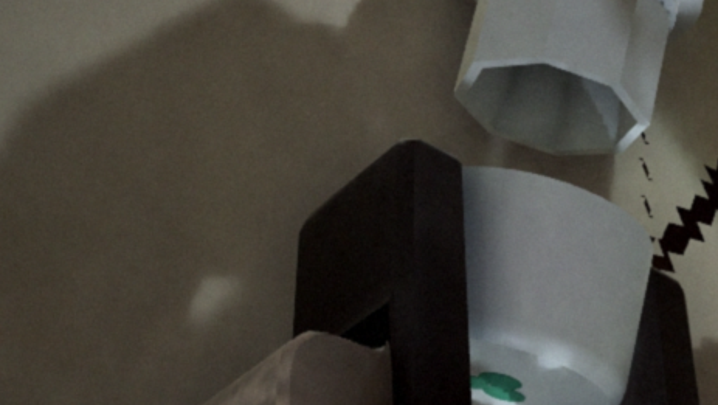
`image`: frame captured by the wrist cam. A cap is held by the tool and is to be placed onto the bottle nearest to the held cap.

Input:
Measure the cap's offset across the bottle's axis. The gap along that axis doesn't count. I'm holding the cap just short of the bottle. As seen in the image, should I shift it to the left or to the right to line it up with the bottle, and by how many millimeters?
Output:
To the left, 0.6 mm

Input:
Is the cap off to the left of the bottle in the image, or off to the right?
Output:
It's off to the right.

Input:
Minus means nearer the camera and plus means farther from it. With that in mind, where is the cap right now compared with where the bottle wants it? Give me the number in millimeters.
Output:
-2.5 mm

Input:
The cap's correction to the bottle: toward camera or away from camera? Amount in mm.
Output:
Away from camera, 2.5 mm.
